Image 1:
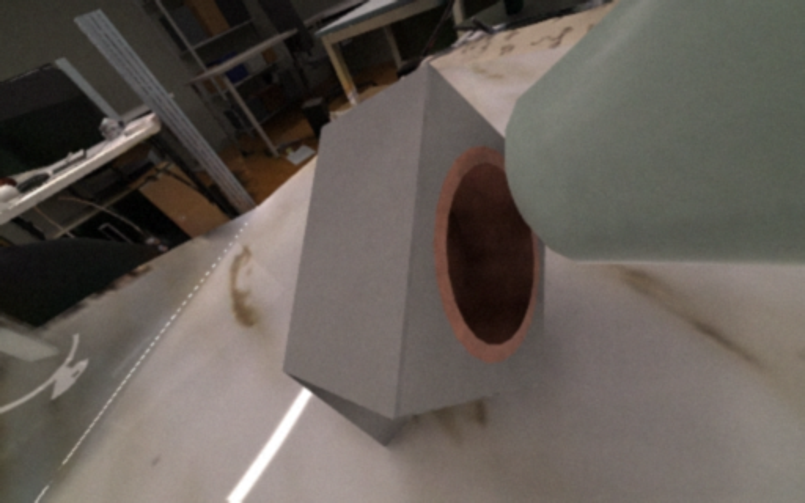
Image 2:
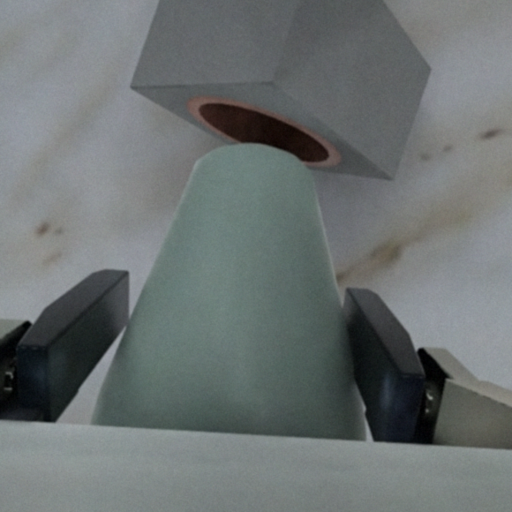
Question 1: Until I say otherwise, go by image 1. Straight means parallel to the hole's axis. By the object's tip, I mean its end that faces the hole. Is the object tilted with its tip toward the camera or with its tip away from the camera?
It's tilted 9° with its tip toward the camera.

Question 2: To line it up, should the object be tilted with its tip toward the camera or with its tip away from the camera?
Tilt it 9° with its tip away from the camera.

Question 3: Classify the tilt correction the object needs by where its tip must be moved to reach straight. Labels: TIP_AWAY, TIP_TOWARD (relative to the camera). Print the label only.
TIP_AWAY

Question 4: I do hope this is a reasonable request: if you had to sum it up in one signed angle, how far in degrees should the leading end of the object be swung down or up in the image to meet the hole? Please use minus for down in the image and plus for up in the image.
+12°

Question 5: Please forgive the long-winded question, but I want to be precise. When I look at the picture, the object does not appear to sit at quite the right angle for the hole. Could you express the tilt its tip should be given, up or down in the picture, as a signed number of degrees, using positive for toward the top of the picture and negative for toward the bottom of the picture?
+12°

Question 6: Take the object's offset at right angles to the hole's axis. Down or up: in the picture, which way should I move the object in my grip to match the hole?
down

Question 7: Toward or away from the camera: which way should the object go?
Away from the camera

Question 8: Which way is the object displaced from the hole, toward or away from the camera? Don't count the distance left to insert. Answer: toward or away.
toward

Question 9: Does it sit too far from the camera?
No.
